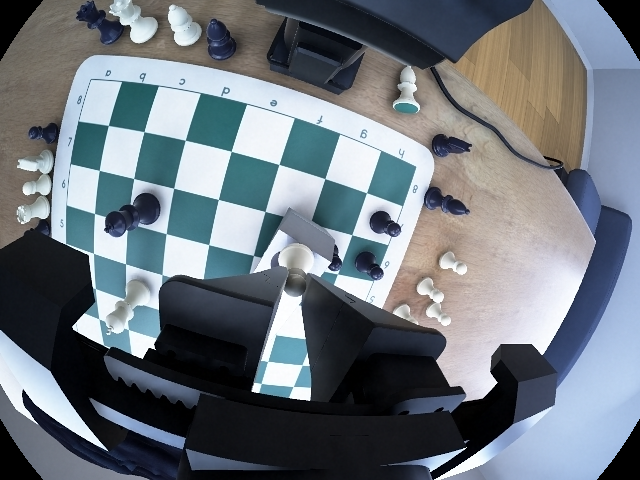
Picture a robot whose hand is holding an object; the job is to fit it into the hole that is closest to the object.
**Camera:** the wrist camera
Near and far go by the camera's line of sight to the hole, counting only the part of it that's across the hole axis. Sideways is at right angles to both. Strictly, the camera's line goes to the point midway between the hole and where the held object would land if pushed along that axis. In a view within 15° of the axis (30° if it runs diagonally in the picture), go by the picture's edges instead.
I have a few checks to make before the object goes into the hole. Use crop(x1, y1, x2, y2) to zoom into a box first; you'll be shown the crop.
crop(230, 200, 340, 310)
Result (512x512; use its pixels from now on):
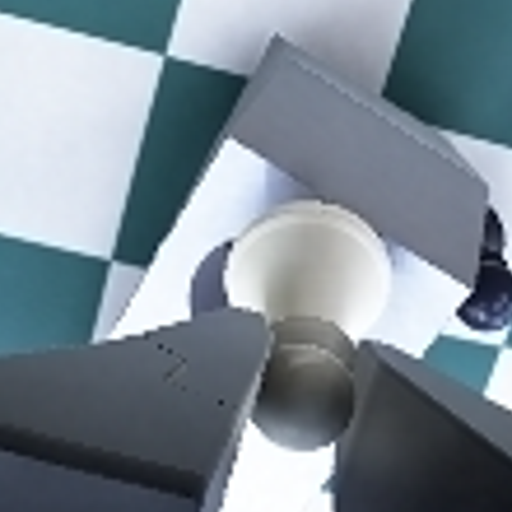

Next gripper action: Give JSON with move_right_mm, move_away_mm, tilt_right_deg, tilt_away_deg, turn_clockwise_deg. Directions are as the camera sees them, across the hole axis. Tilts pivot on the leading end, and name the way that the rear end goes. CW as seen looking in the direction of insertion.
{"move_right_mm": -2.1, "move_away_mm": 9.8, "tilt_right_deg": -11, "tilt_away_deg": -1, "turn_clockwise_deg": 0}

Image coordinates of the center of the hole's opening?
x=270, y=311

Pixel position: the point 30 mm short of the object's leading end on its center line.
x=300, y=418

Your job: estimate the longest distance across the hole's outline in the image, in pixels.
171 px

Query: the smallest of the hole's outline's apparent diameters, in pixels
146 px

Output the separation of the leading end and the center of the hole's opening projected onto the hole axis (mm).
3.2 mm

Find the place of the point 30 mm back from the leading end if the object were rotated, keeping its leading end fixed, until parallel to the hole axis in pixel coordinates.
x=251, y=392

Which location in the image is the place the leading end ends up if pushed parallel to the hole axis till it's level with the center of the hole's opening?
x=313, y=258
